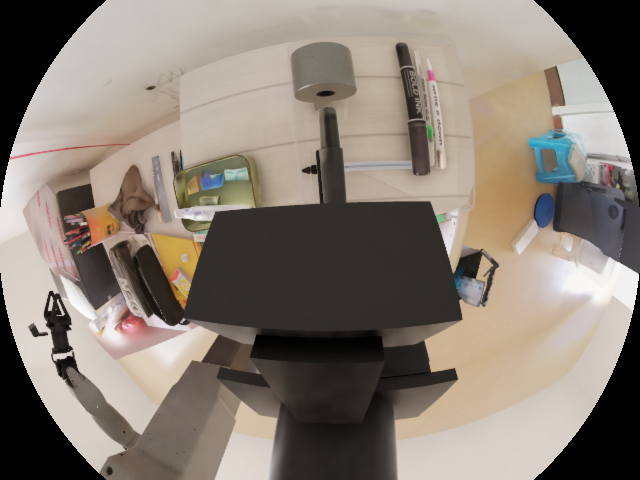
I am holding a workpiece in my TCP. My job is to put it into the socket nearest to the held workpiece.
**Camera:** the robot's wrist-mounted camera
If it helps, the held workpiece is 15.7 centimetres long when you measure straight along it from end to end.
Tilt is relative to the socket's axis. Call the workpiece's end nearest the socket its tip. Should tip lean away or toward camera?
toward
